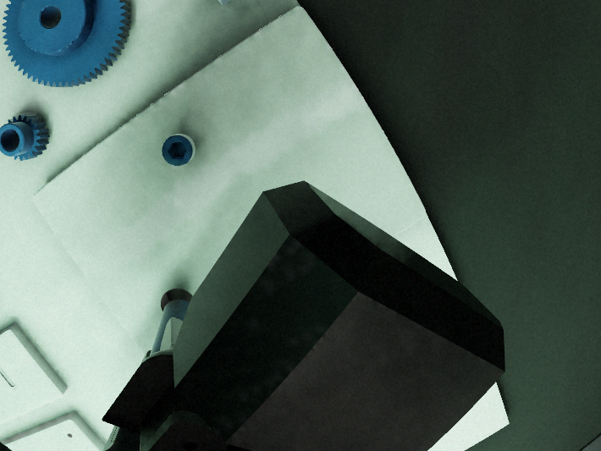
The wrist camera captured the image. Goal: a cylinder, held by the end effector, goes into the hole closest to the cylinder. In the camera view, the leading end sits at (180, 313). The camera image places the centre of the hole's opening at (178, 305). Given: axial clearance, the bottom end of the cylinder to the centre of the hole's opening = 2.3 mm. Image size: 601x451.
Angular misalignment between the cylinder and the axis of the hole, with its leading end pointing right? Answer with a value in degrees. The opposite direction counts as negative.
-3.7
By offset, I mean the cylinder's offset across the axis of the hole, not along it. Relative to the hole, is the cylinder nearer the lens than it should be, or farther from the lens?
Farther
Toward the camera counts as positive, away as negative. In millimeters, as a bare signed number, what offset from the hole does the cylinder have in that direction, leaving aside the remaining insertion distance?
-2.7
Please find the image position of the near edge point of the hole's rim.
(184, 289)
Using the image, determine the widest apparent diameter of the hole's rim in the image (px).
36
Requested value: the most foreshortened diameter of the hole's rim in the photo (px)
31
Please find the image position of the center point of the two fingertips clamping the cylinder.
(170, 342)
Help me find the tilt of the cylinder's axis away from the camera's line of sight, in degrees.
30.2
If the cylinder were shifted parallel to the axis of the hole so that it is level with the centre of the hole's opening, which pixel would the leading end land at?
(181, 311)
